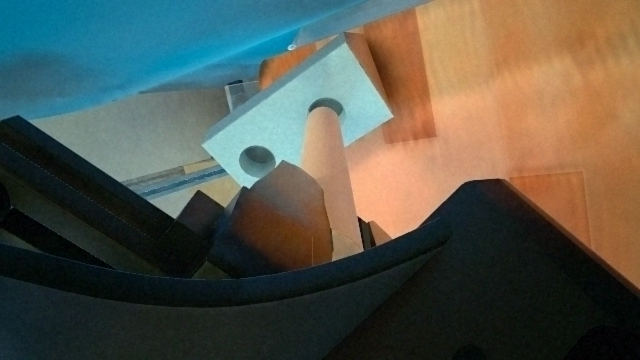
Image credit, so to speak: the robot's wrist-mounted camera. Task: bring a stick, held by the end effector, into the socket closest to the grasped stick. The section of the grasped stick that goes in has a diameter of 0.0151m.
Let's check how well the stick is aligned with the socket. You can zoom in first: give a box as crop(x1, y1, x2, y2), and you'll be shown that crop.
crop(230, 60, 380, 210)
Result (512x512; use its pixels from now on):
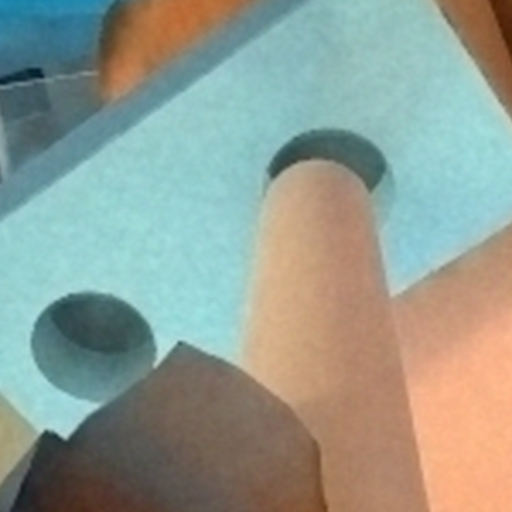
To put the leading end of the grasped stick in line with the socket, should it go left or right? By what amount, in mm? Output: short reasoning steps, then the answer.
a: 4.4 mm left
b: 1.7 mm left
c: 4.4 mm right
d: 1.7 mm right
Leading end at (317, 214), socket at (329, 192)
Gap along the axis ≈ 12.0 mm
Pushed straight in, it lands at (315, 180)
Its miss has a component of 12.3 px left
Scale that way ≈ 7.04 px/mm
Offset = 12.3 / 7.04 = 1.7 mm
Answer: d
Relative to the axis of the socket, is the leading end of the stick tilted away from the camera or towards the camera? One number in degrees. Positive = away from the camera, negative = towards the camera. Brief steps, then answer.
If it were straight, the stick would be seen about 23° from end-on
It's seen about 14° from end-on
Its tail end leans 23 - 14 = 9° towards the camera, so its leading end points away from the camera
Answer: 9
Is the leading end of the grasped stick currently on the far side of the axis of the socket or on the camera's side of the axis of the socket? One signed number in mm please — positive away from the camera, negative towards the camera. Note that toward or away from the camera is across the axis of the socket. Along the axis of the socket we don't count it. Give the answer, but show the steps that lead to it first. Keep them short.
Leading end at (317, 214), socket at (329, 192)
Gap along the axis ≈ 12.0 mm
Pushed straight in, it lands at (315, 180)
Its miss has a component of 12.3 px towards the camera
Scale that way ≈ 6.61 px/mm
Offset = 12.3 / 6.61 = 1.9 mm
Answer: -1.9
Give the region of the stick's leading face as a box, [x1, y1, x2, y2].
[261, 158, 373, 268]
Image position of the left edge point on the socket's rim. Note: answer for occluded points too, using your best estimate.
(262, 196)
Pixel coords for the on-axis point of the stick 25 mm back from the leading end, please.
(319, 264)
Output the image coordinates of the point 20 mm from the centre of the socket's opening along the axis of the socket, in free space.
(333, 251)
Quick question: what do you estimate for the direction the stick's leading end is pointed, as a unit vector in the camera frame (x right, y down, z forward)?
[0.00, -0.37, 0.93]
